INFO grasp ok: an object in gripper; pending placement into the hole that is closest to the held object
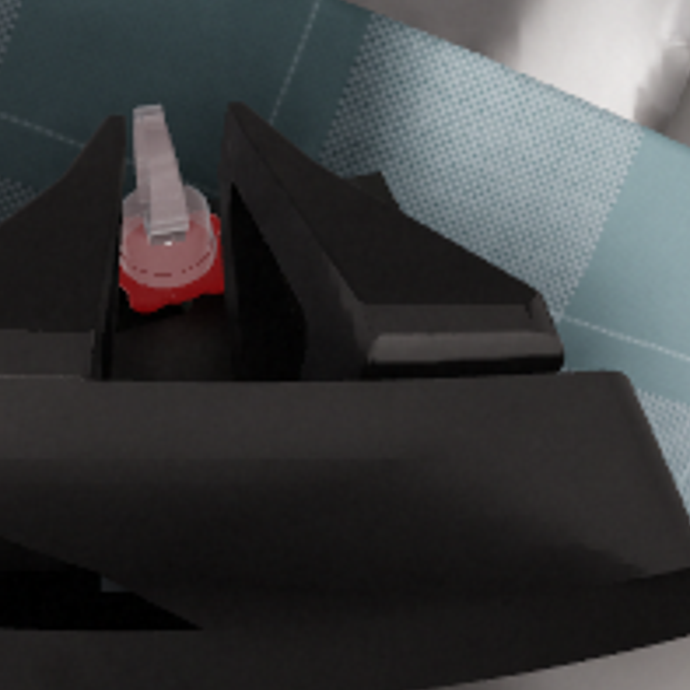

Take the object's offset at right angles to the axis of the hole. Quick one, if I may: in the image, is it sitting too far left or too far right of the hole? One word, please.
right

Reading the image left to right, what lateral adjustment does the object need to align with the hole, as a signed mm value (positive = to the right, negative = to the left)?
-7.9 mm

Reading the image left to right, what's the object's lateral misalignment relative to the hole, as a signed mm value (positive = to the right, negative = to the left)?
+7.9 mm

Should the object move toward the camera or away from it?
toward

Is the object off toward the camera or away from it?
away

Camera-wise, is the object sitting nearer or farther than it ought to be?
farther
